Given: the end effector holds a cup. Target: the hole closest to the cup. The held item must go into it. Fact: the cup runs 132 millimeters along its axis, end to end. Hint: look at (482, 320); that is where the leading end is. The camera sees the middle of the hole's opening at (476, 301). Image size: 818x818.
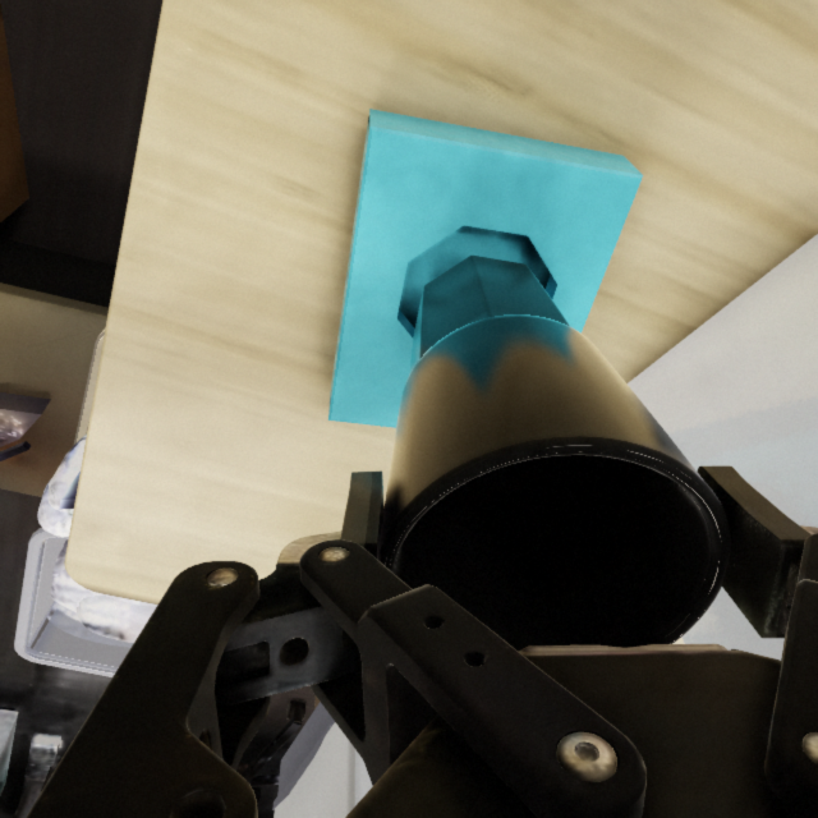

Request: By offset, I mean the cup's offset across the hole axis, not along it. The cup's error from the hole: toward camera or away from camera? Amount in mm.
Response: Away from camera, 7 mm.
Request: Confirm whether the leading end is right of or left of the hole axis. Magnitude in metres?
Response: 0.000 m
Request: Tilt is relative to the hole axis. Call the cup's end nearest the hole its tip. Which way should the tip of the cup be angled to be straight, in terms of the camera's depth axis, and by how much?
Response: Toward the camera, 4.3°
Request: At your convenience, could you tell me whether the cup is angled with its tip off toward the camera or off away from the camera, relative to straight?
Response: Away
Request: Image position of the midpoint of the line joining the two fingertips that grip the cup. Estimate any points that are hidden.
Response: (530, 491)
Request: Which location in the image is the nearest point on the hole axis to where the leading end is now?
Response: (477, 306)
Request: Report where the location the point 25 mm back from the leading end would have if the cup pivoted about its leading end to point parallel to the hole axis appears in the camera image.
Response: (491, 355)
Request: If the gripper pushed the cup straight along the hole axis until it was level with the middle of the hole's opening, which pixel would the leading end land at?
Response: (481, 316)
